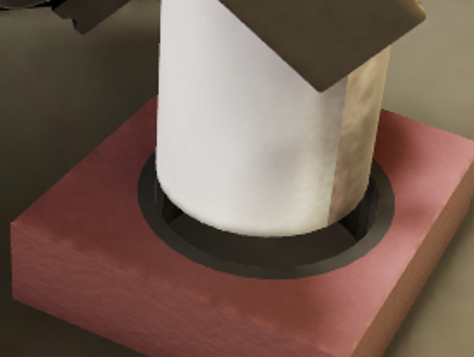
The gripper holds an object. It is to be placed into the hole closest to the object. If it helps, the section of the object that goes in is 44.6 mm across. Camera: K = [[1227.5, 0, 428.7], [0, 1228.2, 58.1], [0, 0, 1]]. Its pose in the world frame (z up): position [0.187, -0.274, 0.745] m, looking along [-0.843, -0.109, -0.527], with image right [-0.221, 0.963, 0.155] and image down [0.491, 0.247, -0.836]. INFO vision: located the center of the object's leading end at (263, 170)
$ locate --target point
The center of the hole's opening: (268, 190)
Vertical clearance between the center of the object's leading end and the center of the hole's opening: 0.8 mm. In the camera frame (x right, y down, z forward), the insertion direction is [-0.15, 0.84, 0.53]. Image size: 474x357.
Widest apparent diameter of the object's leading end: 211 px
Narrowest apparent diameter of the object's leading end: 130 px
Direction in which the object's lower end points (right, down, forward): [-0.15, 0.84, 0.52]
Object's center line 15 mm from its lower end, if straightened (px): (269, 113)
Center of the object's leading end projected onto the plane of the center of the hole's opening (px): (263, 173)

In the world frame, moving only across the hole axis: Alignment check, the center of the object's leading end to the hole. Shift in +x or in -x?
+x

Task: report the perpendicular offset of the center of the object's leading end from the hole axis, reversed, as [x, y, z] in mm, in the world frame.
[4.9, 2.9, 0.0]

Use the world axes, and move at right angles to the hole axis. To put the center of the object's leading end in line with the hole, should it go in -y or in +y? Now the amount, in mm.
+y, 2.9 mm

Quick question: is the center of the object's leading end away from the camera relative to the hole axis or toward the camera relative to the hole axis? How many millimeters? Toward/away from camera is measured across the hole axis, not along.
Away, 5.5 mm

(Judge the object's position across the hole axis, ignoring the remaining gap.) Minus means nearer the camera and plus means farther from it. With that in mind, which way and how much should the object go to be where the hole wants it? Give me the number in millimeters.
-5.5 mm

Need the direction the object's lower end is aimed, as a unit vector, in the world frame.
[0.00, 0.01, -1.00]
